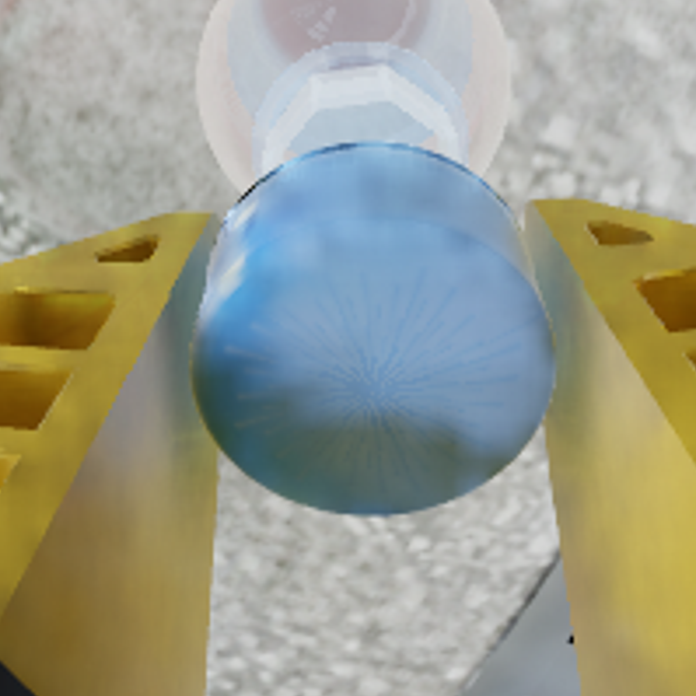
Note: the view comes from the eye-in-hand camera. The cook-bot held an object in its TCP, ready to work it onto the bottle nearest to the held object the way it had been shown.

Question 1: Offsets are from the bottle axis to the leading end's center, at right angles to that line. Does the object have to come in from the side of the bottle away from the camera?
Yes

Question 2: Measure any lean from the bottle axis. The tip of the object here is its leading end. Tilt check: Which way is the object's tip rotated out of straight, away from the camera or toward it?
The tip is rotated 2.9° toward the camera.
